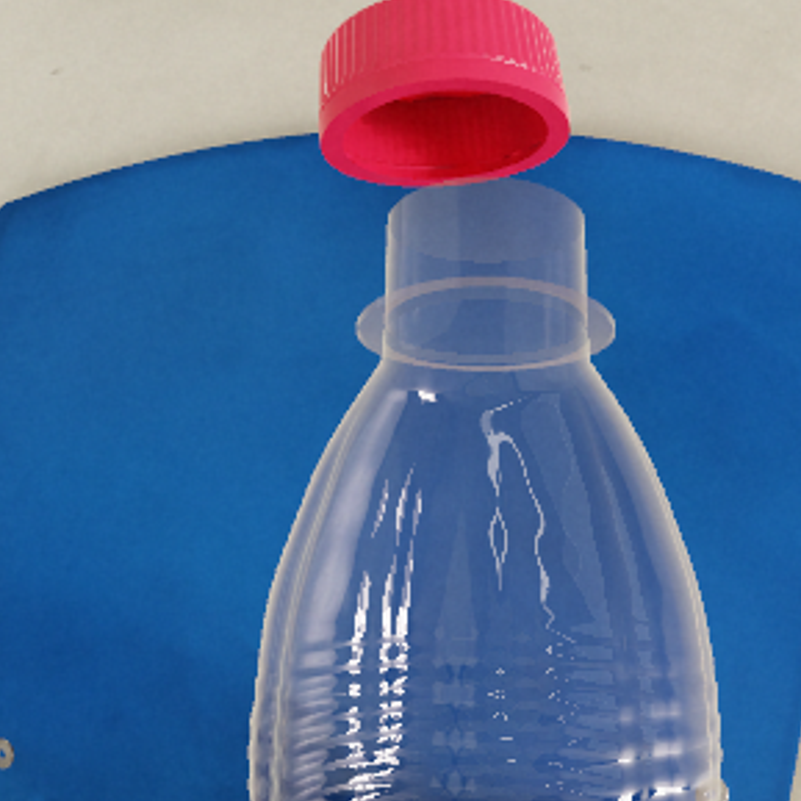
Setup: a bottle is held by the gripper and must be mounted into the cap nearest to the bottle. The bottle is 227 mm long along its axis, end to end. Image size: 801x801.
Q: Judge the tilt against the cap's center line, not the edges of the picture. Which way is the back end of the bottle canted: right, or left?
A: It's canted left.

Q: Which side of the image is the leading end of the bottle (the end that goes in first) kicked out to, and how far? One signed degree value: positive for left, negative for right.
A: -4.2°

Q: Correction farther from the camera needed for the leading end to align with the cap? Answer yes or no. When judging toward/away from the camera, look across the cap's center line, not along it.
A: no

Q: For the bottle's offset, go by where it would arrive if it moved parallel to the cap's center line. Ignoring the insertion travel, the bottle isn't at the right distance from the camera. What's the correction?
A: Bring it closer to the camera.

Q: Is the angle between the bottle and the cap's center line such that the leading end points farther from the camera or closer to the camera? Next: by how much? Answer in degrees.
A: farther, 6.5°

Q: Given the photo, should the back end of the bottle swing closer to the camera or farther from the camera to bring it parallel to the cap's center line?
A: farther
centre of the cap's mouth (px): (445, 138)
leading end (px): (486, 223)
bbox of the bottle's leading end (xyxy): [388, 176, 584, 262]
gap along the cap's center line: 12.9 mm
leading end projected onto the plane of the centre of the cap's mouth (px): (479, 147)
